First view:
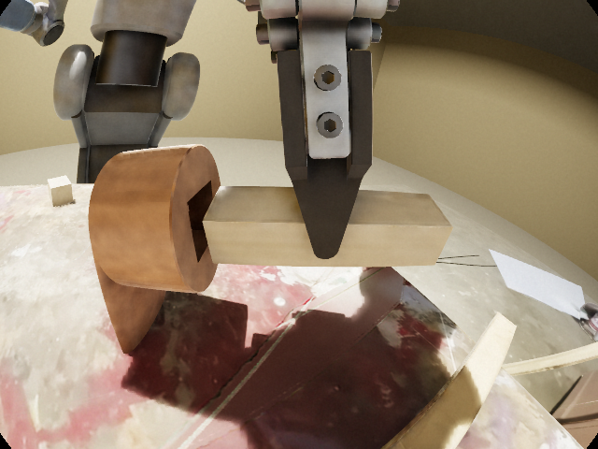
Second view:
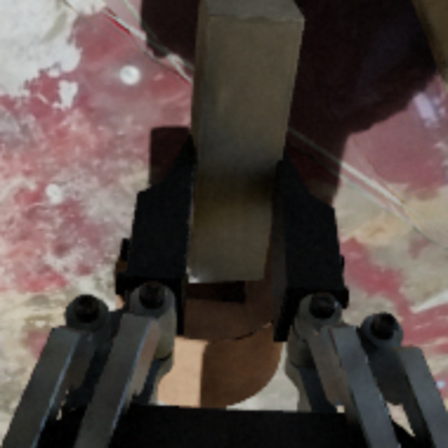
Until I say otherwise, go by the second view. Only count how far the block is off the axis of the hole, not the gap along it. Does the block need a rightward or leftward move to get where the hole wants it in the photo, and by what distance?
Leftward, 5.2 mm
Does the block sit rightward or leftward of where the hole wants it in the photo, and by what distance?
Rightward, 5.2 mm
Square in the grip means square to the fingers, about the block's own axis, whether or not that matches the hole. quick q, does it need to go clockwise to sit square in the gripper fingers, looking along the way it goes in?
yes
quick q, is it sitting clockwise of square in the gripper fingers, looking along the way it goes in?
no
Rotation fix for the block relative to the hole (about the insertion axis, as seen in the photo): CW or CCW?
CW
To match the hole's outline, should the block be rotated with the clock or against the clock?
with
